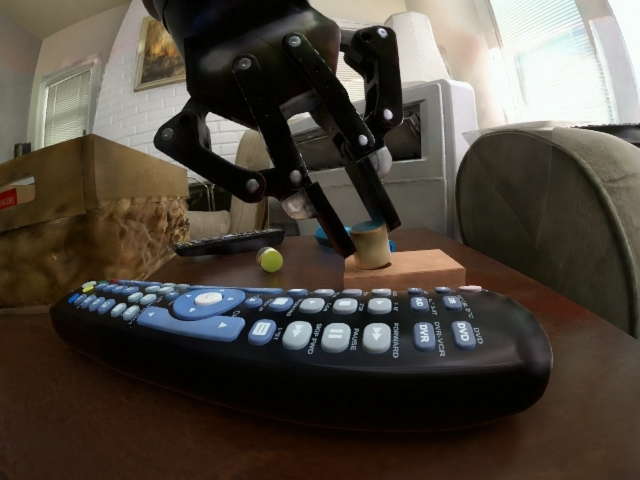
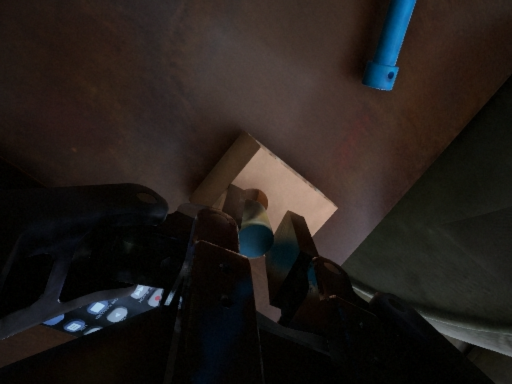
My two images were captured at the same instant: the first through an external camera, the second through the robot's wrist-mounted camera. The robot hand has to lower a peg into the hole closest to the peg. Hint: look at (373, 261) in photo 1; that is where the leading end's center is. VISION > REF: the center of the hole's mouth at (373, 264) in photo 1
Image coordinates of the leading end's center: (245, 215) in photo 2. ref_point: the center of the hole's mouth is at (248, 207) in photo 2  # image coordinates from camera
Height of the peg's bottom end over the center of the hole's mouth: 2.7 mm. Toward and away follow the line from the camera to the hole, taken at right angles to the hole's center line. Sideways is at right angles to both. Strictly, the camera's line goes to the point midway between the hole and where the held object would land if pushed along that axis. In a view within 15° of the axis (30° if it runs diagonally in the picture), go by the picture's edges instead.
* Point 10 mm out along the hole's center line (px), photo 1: (372, 245)
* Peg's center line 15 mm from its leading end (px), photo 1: (368, 233)
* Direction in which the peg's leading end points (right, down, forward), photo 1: [0.25, 0.92, 0.29]
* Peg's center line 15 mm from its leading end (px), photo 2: (250, 236)
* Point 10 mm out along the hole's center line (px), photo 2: (256, 219)
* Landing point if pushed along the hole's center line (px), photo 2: (243, 212)
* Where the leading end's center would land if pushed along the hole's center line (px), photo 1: (373, 266)
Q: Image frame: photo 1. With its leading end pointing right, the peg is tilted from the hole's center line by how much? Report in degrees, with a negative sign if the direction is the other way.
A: 8
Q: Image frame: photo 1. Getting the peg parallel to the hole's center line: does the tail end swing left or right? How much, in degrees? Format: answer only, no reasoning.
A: Right, 8°
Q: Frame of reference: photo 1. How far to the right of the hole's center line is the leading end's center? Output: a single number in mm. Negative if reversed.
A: 0
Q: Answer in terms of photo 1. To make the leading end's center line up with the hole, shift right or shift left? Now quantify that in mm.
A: 0 mm
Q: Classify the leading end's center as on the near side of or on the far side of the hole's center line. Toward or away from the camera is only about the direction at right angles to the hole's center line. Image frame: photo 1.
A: Near side
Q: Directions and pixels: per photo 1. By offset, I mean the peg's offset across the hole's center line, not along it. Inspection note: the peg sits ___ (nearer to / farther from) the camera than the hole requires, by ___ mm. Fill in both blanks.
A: Nearer to, 3 mm
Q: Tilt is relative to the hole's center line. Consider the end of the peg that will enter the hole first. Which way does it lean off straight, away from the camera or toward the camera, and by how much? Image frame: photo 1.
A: Away from the camera, 9°
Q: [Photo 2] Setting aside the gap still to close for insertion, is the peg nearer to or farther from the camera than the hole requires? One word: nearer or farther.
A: farther
